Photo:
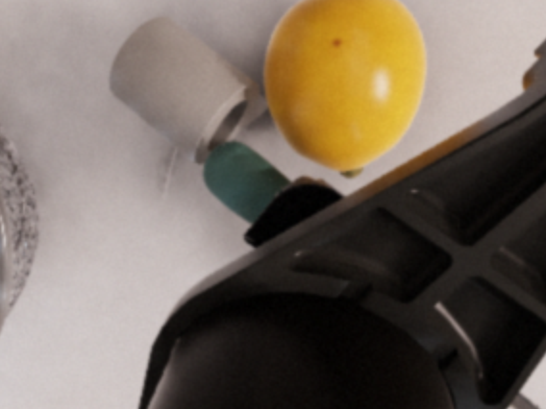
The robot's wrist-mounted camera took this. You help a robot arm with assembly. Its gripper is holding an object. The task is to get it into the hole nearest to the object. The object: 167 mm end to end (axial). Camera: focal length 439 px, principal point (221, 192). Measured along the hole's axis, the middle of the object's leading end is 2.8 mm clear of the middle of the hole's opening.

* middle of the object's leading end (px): (211, 154)
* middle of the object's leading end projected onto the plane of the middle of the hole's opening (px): (206, 150)
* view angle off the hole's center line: 73.7°
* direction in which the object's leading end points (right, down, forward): [-0.74, -0.63, 0.23]
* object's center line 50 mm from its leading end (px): (308, 234)

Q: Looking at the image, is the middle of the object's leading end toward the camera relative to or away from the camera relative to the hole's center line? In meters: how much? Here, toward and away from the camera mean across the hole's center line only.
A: Hard to tell from this view: somewhere between 0.008 m toward and 0.004 m away. I'd look again from closer, or from another side.
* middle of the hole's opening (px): (227, 126)

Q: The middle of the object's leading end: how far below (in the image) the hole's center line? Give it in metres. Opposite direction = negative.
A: 0.013

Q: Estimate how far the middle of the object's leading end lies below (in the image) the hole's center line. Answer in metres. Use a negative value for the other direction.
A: 0.013
